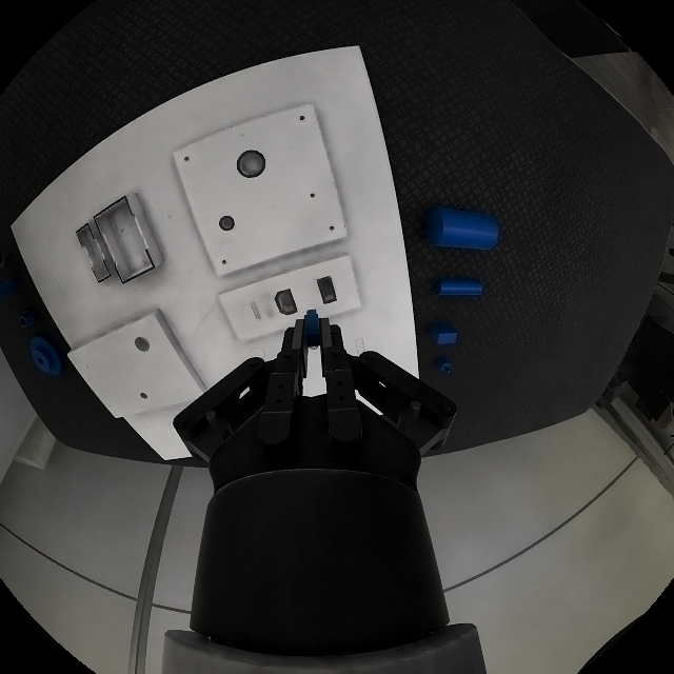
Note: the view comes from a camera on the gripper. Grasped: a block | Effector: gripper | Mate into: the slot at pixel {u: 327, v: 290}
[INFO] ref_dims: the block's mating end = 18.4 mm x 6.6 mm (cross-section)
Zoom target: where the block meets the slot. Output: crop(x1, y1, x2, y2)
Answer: crop(260, 250, 370, 360)
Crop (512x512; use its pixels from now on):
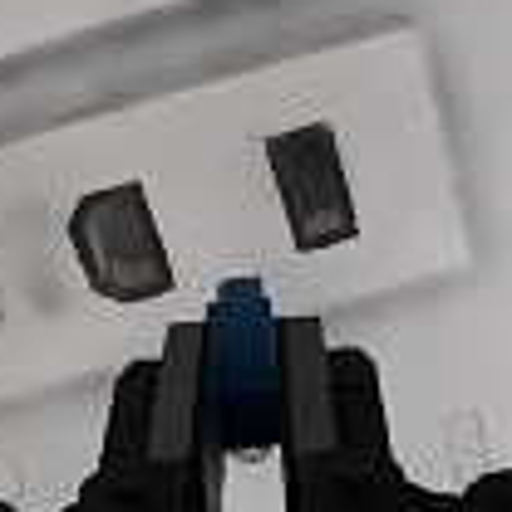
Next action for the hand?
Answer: Tilt the block's tail end 5° right, pivoting on its leading end. Twist it 6° counterclockwise, as seen from its tail end. Shift the block 15.1 mm right and 2.7 mm toward the camera. Then push it straight in.
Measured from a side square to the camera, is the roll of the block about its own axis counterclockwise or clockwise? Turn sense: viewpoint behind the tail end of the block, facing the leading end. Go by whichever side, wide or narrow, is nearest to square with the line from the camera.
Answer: counterclockwise
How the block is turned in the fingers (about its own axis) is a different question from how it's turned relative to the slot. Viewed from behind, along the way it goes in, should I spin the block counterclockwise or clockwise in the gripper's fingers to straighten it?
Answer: clockwise
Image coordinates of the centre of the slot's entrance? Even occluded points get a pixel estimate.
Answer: (313, 189)
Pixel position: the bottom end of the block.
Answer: (250, 328)
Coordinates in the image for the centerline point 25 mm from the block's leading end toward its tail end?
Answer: (248, 418)
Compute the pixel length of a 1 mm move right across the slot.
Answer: 5.5
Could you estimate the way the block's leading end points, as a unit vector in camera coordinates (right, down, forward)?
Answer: [-0.06, -0.55, 0.83]
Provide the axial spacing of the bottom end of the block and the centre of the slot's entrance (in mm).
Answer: 41.7 mm
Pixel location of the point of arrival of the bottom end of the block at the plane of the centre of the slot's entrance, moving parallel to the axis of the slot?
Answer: (234, 218)
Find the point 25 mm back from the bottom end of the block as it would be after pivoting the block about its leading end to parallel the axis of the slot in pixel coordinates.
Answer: (262, 414)
